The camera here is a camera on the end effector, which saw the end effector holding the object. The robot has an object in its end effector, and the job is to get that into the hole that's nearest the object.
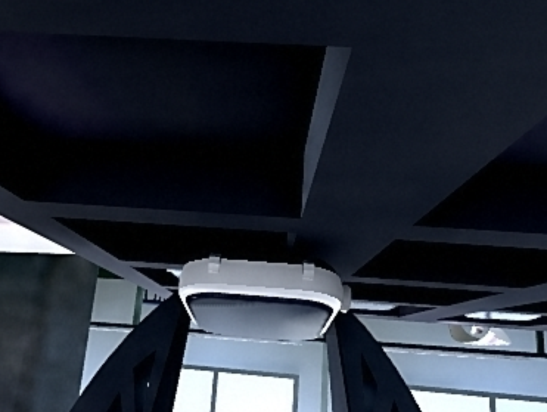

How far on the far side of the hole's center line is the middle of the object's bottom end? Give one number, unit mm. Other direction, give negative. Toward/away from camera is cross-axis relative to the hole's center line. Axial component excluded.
-3.8
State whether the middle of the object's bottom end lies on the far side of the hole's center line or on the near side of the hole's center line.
near side
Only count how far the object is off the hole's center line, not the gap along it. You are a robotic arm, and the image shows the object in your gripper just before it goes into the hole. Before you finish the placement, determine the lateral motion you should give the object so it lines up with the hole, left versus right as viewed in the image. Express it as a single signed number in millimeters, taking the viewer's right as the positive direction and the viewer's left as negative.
-19.2 mm
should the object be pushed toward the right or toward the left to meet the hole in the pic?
toward the left
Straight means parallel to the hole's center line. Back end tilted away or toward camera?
toward
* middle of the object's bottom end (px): (261, 276)
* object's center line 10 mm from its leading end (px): (258, 314)
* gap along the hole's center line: 6.1 mm
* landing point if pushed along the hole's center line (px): (263, 253)
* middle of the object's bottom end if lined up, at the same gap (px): (187, 272)
